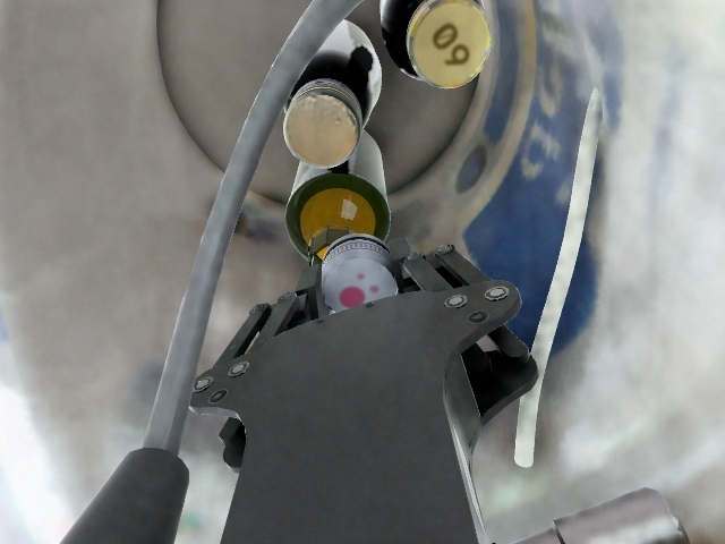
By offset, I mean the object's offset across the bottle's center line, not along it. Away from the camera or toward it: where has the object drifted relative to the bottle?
Toward it

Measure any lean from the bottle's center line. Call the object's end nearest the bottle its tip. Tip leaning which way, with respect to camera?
Away from the camera.

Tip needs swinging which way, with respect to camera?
Toward the camera.

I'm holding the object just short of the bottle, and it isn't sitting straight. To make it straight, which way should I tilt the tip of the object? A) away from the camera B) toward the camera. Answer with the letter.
B

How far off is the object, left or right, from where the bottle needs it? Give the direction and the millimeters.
9.4 mm right
